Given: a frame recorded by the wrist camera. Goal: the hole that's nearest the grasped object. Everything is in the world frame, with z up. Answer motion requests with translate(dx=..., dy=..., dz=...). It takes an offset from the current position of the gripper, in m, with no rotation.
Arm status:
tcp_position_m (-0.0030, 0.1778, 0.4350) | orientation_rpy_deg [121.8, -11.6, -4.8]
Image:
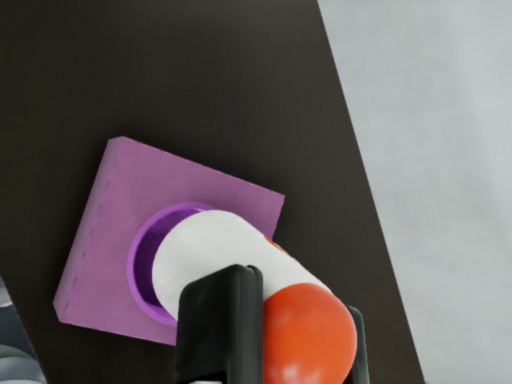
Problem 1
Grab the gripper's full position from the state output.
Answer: (-0.0030, 0.1778, 0.4350)

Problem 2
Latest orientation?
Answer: [121.8, -11.6, -4.8]

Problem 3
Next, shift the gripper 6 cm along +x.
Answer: translate(dx=0.0600, dy=0.0000, dz=0.0000)
